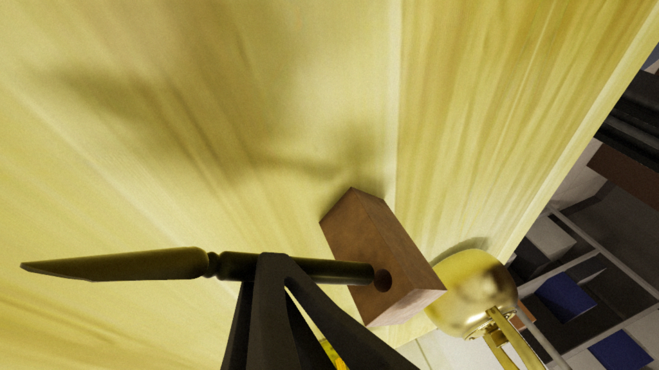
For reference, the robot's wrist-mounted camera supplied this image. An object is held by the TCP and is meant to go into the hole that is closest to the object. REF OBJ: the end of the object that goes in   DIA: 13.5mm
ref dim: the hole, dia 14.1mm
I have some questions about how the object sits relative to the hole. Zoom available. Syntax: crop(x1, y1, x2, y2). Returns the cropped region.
crop(290, 210, 410, 330)
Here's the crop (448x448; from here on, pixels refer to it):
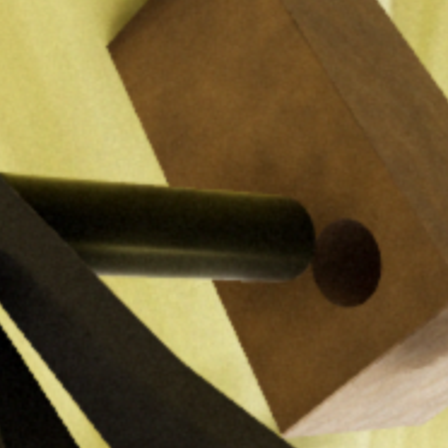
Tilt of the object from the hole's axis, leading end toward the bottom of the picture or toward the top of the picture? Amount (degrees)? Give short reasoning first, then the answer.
Leading end at (284, 238)
30 mm back along its center line: (154, 234)
If it were straight, that would be at (156, 225)
The difference has a component of 9.2 px toward the bottom of the picture
At about 7.13 px/mm, that's 9.2 / 7.13 = 1.3 mm
Its rear end leans asin(1.3 / 30) = 2° that way, so its leading end points toward the top of the picture
Answer: 2° up
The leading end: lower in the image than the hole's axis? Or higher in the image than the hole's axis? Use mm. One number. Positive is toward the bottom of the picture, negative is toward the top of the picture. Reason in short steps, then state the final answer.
Leading end at (284, 238), hole at (345, 262)
Gap along the axis ≈ 11.3 mm
Pushed straight in, it lands at (326, 242)
Its miss has a component of 18.3 px toward the top of the picture
Scale that way ≈ 6.16 px/mm
Offset = 18.3 / 6.16 = 3.0 mm
Answer: -3.0
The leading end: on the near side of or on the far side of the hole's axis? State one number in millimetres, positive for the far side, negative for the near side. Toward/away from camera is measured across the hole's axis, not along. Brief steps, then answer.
Leading end at (284, 238), hole at (345, 262)
Gap along the axis ≈ 11.3 mm
Pushed straight in, it lands at (326, 242)
Its miss has a component of 20.4 px to the far side
Scale that way ≈ 4.88 px/mm
Offset = 20.4 / 4.88 = 4.2 mm
Answer: 4.2
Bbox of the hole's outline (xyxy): [311, 218, 381, 307]
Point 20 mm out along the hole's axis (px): (269, 256)
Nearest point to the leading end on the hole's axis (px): (304, 259)
